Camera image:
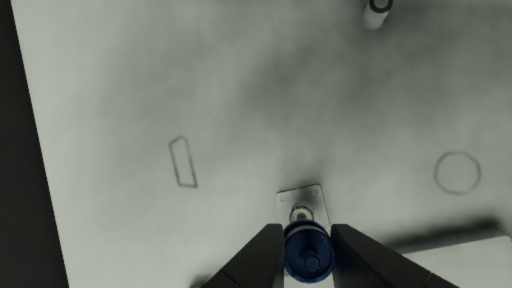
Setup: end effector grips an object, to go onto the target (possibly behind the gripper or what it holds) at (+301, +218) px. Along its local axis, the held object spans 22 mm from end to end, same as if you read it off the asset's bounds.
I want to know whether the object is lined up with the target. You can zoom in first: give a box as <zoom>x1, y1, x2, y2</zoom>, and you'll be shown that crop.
<zoom>260, 178, 370, 288</zoom>
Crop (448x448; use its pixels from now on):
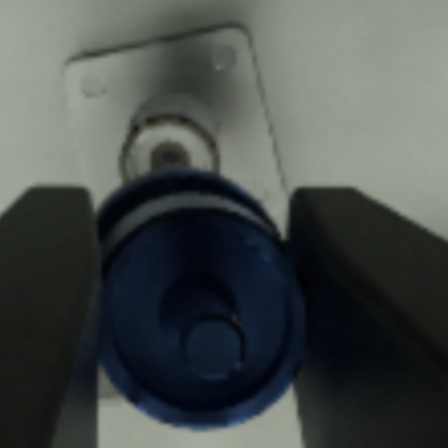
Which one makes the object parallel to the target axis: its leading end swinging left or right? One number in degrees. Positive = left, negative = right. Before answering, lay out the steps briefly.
Leading end at (180, 271)
20 mm back along its center line: (209, 338)
If it were straight, that would be at (173, 356)
The difference has a component of 36.0 px right
At about 17.64 px/mm, that's 36.0 / 17.64 = 2.0 mm
Its back end leans asin(2.0 / 20) = 6° that way, so its leading end points left
Answer: -6
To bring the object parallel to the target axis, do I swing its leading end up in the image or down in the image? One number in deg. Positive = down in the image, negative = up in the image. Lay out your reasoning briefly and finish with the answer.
Leading end at (180, 271)
20 mm back along its center line: (209, 338)
If it were straight, that would be at (173, 356)
The difference has a component of 18.6 px up in the image
At about 17.53 px/mm, that's 18.6 / 17.53 = 1.1 mm
Its back end leans asin(1.1 / 20) = 3° that way, so its leading end points down in the image
Answer: -3
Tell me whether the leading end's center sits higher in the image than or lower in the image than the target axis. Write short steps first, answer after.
Leading end at (180, 271), target at (169, 165)
Gap along the axis ≈ 21.7 mm
Pushed straight on, it lands at (185, 207)
Its miss has a component of 41.7 px down in the image
Scale that way ≈ 12.07 px/mm
Offset = 41.7 / 12.07 = 3.5 mm
Answer: Lower
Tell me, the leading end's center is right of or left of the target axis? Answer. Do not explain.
Right
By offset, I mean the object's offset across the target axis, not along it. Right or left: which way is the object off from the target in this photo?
It's off to the right.
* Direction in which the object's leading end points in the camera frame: [0.04, 0.06, 1.00]
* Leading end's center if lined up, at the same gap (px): (161, 221)
